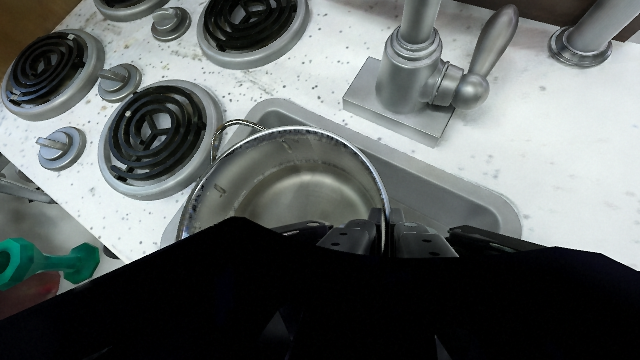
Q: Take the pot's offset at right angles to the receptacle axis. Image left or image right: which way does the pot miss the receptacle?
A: Image left
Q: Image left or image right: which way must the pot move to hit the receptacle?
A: Image right
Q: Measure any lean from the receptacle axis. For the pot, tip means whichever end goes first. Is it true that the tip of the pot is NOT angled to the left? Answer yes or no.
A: yes
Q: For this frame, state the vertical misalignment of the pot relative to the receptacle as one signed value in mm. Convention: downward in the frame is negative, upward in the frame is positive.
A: -5.6 mm
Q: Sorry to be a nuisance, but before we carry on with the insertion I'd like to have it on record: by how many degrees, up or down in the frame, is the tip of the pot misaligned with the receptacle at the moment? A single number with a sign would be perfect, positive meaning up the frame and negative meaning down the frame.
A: -4.5°
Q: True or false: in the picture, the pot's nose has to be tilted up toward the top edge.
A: True
